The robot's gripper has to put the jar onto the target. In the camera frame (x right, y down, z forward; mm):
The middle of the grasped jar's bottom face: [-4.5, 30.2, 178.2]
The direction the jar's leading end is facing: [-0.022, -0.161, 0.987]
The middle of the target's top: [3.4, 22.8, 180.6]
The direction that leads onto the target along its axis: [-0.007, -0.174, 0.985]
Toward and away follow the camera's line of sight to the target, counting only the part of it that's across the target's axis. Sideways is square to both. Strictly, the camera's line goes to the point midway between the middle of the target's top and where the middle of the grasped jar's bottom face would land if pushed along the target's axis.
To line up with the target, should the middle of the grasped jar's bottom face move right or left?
Right
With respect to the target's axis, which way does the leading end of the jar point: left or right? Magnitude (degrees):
1 degree left
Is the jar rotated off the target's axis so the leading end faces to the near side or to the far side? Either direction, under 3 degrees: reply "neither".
neither
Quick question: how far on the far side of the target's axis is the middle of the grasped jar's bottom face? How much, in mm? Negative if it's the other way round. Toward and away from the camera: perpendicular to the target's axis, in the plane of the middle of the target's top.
+6.8
